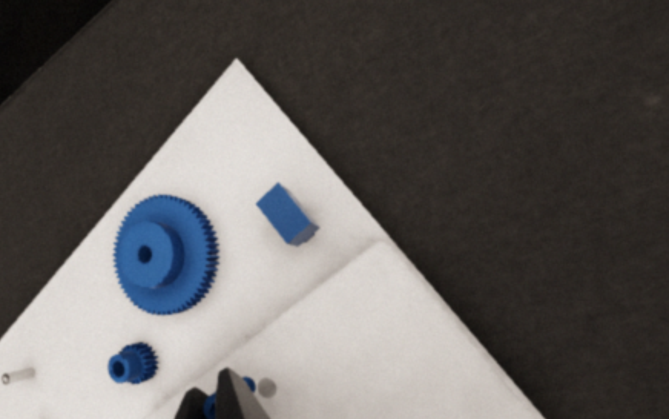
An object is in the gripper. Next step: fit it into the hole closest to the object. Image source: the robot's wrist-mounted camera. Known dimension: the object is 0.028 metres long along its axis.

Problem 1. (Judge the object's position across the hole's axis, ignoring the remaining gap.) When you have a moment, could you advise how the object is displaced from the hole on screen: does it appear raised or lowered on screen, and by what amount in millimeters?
Raised, 2.9 mm
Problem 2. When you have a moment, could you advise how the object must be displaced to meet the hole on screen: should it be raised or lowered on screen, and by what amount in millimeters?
Lowered, 2.9 mm
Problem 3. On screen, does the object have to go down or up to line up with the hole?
Down
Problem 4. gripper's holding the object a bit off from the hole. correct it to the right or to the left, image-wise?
to the right
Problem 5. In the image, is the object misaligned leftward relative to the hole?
Yes
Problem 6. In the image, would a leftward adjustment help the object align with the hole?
No
